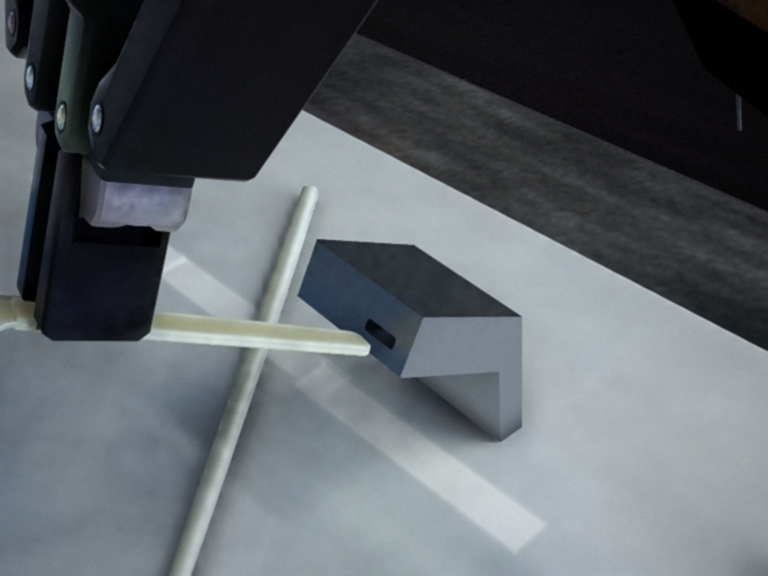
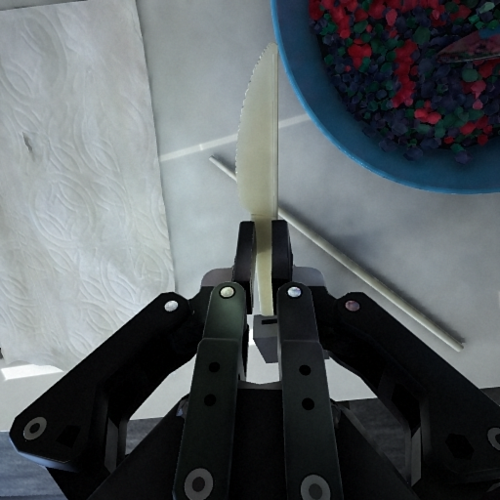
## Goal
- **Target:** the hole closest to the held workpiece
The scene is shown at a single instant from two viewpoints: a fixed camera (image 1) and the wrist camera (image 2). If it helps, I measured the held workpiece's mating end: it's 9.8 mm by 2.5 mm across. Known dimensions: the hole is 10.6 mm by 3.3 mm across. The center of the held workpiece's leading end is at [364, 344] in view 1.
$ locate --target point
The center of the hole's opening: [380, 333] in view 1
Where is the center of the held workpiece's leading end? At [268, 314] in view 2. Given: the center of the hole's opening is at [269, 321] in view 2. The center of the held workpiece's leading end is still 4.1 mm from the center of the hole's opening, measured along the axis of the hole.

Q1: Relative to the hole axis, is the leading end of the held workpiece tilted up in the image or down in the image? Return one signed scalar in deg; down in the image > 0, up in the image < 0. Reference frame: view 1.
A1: 6
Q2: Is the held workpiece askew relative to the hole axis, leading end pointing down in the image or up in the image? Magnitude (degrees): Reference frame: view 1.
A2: 6° down
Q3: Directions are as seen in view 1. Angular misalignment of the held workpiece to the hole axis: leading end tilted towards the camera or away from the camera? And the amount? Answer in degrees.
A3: 10° towards
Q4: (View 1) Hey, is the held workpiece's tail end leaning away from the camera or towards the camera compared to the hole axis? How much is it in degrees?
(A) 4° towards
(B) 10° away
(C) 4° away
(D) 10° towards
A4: B
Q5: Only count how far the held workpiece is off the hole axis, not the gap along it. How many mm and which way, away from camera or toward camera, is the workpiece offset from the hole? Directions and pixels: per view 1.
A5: 1.2 mm away from the camera.
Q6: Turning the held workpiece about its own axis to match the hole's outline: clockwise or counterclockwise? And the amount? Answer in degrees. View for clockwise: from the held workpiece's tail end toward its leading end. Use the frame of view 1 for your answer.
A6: 2° clockwise
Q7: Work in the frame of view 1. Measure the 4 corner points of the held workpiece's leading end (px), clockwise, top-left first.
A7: [357, 331], [374, 347], [371, 357], [354, 340]
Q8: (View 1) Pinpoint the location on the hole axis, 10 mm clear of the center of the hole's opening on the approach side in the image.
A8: [349, 334]
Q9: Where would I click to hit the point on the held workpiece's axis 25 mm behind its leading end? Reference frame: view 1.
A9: [271, 335]
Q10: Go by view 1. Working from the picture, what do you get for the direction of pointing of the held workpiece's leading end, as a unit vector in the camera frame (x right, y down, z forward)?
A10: [0.82, 0.10, 0.56]
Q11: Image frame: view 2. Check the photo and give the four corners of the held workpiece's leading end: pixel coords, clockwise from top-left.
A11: [261, 312], [275, 312], [275, 316], [261, 316]
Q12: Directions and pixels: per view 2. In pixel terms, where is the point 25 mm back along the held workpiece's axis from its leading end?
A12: [267, 290]
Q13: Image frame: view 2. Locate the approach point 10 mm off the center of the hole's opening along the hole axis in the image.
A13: [266, 313]
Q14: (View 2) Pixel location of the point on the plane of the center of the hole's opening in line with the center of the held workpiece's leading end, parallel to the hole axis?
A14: [269, 317]
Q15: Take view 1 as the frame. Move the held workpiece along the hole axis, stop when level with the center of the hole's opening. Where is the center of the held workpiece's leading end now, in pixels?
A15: [376, 343]
